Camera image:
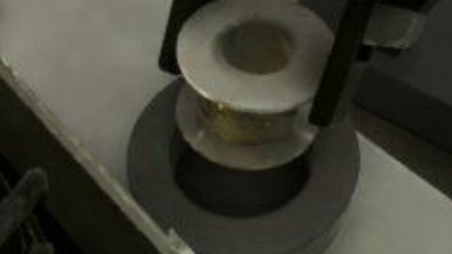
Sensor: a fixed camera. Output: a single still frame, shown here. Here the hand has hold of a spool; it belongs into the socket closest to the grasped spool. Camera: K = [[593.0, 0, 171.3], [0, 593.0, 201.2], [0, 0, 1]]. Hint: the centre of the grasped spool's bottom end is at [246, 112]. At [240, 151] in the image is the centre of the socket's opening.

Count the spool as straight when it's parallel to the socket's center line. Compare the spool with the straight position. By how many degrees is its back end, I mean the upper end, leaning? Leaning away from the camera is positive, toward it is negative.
+6°

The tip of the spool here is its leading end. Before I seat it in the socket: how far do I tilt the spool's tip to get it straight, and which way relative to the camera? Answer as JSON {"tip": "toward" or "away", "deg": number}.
{"tip": "away", "deg": 6}
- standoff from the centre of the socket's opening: 4.8 mm
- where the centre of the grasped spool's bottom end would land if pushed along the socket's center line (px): [247, 119]
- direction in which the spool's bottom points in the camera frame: [0.00, 0.53, 0.85]
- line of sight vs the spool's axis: 41 degrees
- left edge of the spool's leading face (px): [175, 109]

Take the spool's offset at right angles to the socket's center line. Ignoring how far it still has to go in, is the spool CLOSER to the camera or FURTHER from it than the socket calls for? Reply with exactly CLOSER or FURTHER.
FURTHER

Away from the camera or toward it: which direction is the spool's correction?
Toward the camera.
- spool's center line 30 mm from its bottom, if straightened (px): [246, 58]

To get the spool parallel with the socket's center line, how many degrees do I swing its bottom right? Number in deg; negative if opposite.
7

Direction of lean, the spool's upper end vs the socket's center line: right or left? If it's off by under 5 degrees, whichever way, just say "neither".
right
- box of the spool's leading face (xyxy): [175, 60, 318, 170]

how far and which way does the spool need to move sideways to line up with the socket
2.8 mm left

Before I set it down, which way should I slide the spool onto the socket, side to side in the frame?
Left
